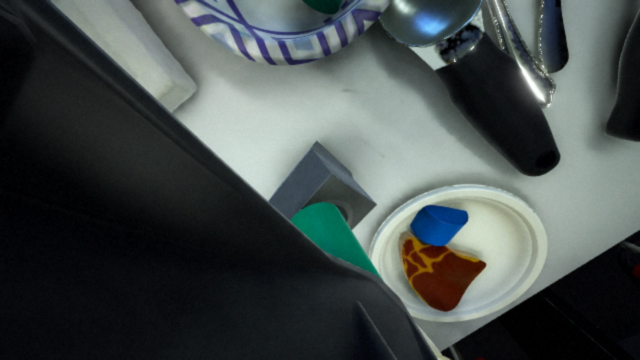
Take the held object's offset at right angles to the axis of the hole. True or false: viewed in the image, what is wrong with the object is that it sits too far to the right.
False
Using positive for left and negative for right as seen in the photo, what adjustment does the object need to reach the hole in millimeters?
-5.1 mm
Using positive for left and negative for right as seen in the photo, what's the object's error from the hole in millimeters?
+5.1 mm
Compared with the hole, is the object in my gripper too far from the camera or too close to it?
It's too close to the camera.
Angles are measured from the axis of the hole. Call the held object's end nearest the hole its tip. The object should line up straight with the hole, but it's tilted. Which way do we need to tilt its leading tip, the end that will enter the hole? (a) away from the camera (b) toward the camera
a
